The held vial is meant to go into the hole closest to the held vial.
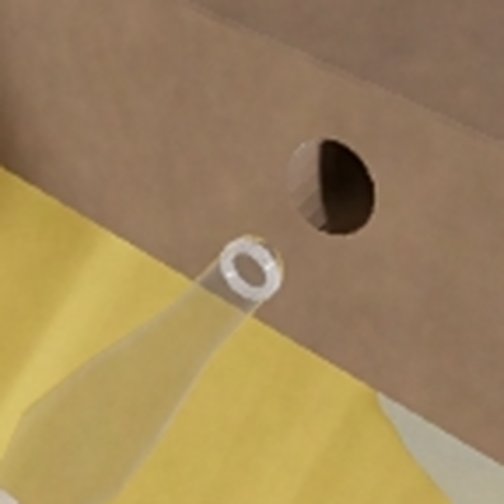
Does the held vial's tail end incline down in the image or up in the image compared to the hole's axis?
down
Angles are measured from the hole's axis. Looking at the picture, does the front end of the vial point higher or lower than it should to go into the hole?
higher
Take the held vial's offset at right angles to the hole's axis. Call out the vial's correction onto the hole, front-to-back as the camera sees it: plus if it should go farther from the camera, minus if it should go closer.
+3.9 mm
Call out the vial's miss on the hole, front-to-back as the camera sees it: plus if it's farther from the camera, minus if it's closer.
-3.9 mm
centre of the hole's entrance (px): (330,188)
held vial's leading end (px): (272,247)
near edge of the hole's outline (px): (362,159)
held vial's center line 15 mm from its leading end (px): (154,368)
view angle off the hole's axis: 46°
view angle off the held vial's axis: 50°
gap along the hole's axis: 11.7 mm
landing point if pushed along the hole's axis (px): (362,168)
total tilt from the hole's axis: 4°
